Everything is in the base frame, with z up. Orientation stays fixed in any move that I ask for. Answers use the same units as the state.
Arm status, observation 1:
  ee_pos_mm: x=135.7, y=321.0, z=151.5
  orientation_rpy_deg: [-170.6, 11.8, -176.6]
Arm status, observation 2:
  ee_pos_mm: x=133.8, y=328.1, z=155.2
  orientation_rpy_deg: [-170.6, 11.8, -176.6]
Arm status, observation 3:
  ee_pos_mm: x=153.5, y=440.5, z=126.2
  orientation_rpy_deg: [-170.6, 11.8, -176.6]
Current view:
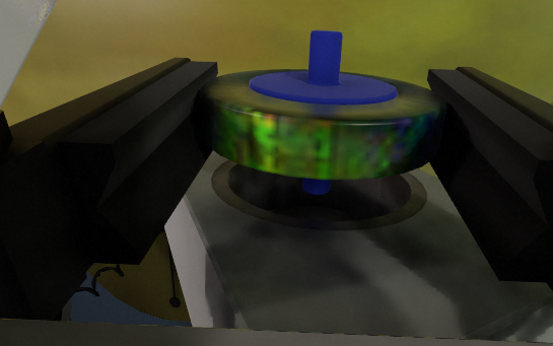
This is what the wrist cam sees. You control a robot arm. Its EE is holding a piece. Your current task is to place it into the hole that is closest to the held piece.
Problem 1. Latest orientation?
[-170.6, 11.8, -176.6]
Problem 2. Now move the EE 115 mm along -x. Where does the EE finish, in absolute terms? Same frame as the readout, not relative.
x=38.5, y=440.5, z=126.2
